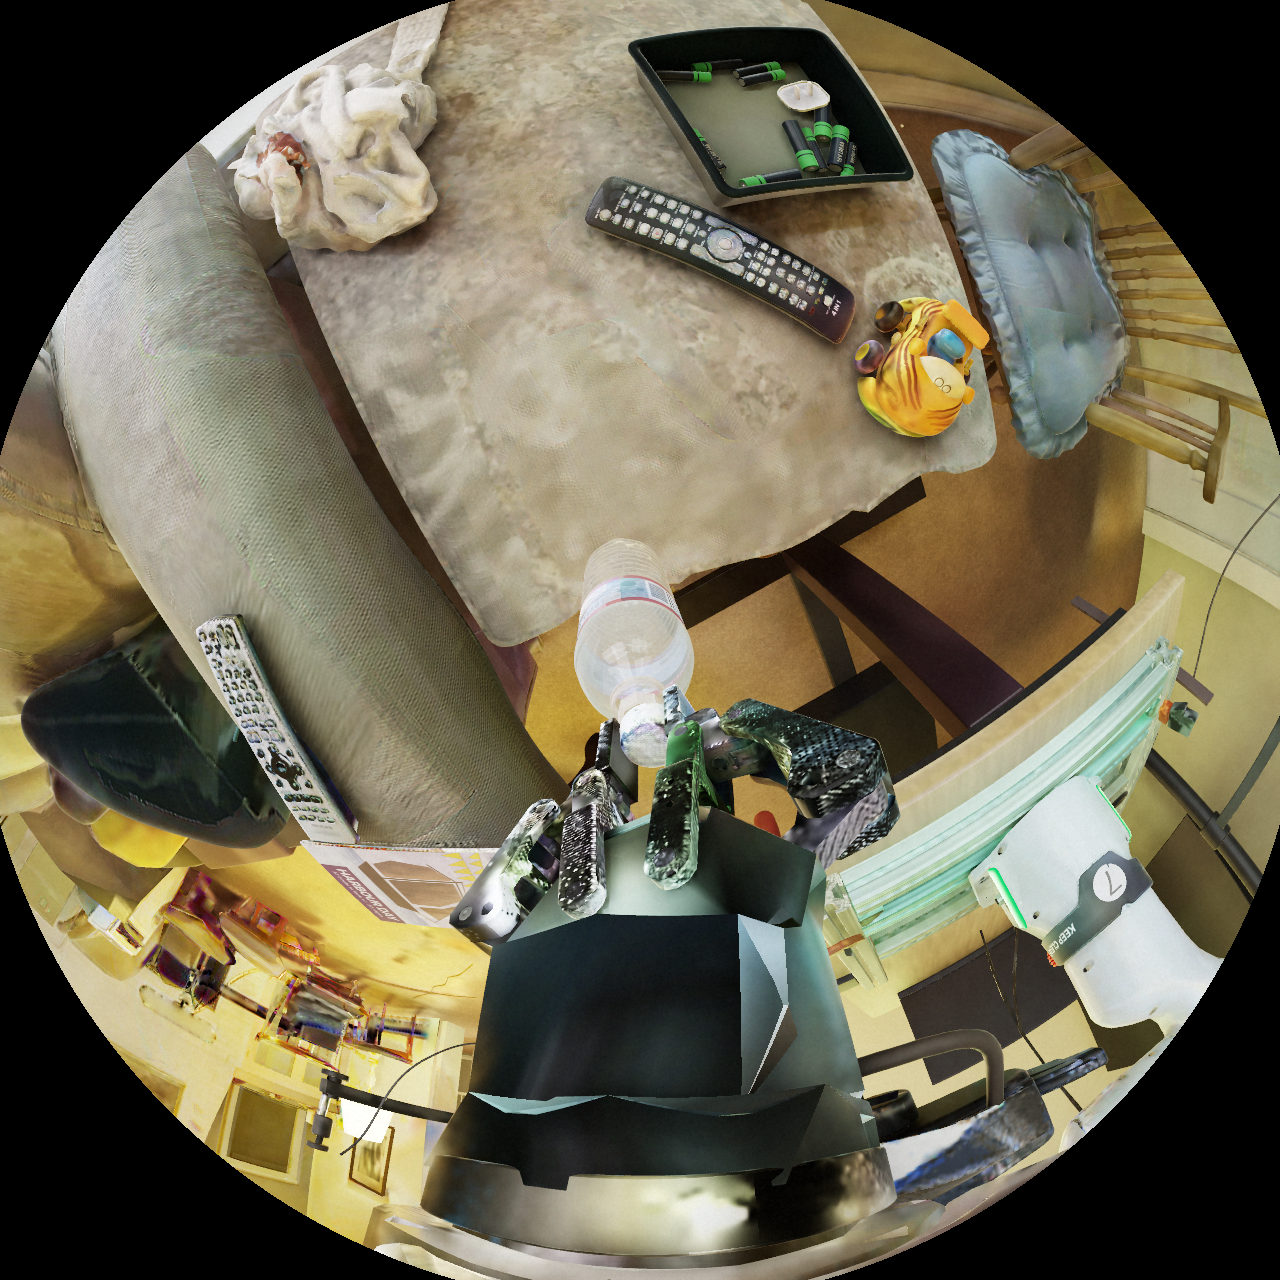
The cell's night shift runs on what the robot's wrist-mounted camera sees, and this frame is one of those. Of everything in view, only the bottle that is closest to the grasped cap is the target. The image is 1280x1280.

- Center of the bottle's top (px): (642, 720)
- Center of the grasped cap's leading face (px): (651, 729)
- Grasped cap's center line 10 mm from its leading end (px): (652, 743)
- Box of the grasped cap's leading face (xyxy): [620, 702, 683, 754]
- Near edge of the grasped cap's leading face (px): (648, 702)
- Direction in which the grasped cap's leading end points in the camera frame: [-0.02, -0.39, 0.92]
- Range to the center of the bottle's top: 20.6 cm
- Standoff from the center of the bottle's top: 11.8 mm
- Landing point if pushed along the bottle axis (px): (649, 712)
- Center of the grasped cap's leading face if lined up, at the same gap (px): (644, 737)
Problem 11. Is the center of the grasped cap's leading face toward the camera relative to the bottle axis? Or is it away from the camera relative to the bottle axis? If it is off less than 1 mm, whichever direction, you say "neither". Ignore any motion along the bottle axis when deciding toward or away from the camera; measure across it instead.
Toward
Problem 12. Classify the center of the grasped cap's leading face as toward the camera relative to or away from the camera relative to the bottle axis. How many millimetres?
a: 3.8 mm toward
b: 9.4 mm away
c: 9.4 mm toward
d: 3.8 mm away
a
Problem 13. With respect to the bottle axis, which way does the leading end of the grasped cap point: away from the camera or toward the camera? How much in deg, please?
6° away
